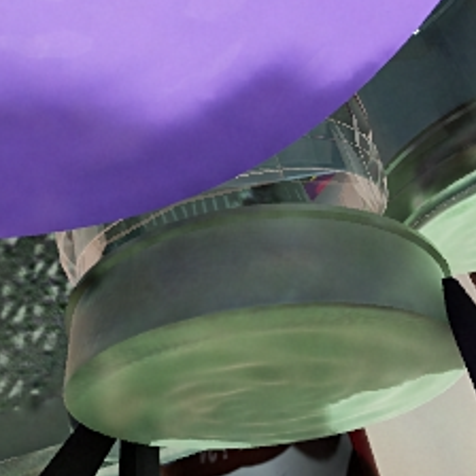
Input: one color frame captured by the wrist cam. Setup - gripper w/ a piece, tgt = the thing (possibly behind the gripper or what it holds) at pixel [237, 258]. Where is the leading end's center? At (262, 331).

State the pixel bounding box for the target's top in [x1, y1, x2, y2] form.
[68, 168, 387, 309]

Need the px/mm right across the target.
3.5

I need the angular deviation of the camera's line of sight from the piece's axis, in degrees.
63.5°

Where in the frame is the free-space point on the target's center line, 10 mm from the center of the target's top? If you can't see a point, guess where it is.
(245, 290)

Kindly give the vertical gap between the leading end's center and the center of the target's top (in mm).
22.2 mm

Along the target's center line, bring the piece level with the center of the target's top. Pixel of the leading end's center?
(242, 256)

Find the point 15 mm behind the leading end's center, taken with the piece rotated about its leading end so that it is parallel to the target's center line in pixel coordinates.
(278, 387)

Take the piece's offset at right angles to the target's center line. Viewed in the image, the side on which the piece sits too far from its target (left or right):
Right

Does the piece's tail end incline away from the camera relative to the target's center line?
no

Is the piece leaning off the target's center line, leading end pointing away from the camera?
yes

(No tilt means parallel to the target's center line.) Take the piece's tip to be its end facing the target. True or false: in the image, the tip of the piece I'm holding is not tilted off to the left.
True

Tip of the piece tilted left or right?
Right
